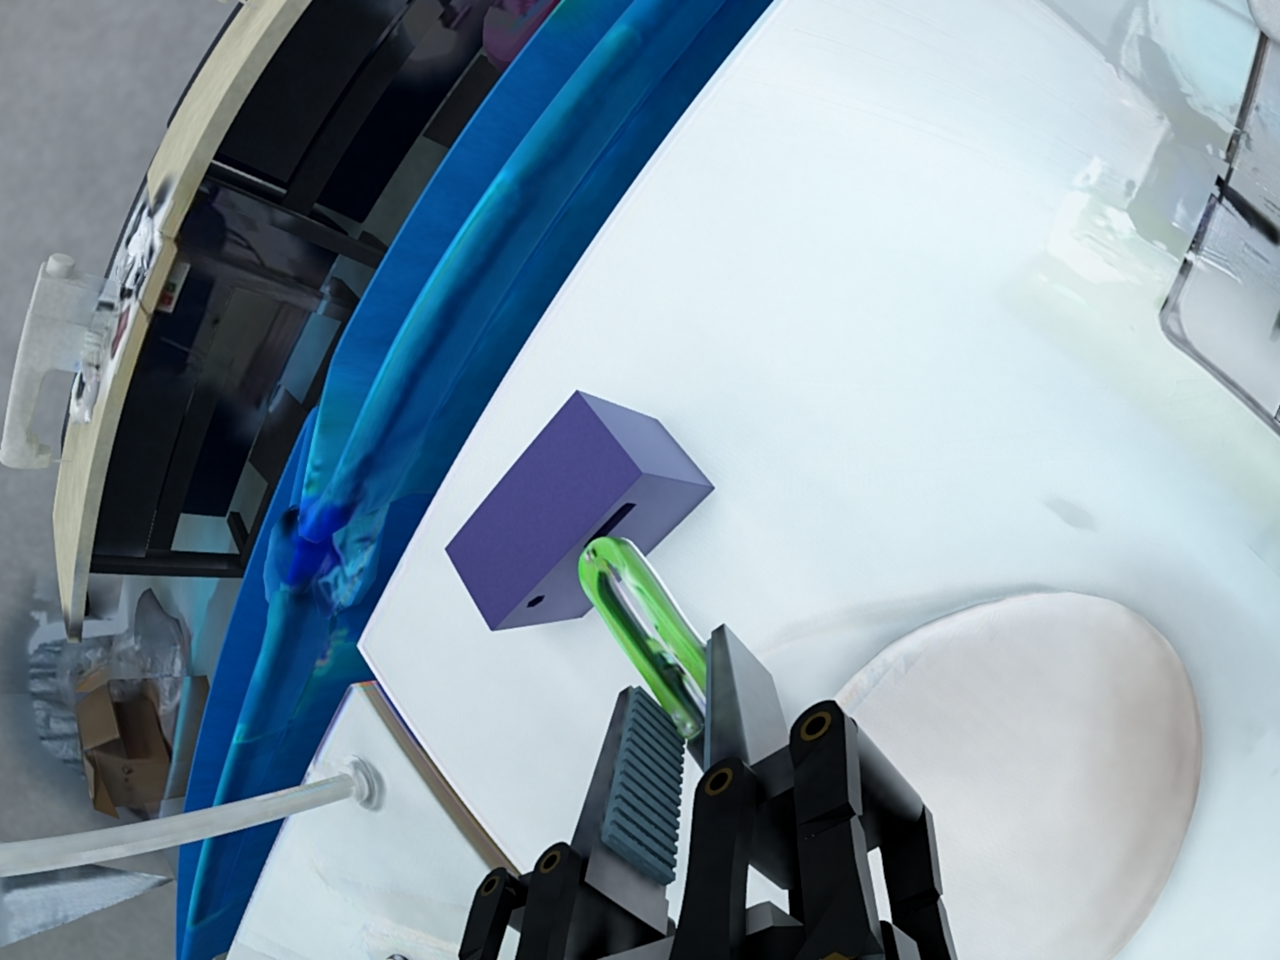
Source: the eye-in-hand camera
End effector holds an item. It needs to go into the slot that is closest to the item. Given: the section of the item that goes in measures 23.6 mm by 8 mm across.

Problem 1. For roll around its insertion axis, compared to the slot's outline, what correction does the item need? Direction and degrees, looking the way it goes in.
Clockwise 4°
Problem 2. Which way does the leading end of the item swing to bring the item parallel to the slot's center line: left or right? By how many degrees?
Left, 1°
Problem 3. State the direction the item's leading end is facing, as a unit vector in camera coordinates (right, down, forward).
[-0.54, -0.71, 0.45]
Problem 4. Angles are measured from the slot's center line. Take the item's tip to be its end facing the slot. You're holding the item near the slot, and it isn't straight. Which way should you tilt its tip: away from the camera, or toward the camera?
toward
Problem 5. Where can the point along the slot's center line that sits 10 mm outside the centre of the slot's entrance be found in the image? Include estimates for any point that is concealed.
(624, 548)
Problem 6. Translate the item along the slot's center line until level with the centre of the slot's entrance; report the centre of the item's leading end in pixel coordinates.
(583, 531)
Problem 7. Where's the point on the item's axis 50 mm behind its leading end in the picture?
(678, 671)
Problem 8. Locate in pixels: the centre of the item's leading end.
(593, 545)
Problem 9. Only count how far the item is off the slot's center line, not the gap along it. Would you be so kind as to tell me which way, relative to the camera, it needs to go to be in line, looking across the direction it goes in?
Away from the camera
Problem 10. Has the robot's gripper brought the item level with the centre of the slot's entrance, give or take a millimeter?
No
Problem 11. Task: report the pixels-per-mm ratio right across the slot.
2.9
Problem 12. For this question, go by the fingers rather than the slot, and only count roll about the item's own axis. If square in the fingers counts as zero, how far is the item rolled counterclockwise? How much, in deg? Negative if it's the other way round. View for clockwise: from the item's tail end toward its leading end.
10
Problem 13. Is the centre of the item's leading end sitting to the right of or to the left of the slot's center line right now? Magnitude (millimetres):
Left, 8.0 mm
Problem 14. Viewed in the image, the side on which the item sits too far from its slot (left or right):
Left
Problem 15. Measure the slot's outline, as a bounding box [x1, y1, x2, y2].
[584, 502, 635, 548]
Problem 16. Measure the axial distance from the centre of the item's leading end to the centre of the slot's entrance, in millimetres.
6.3 mm
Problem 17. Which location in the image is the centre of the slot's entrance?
(608, 526)
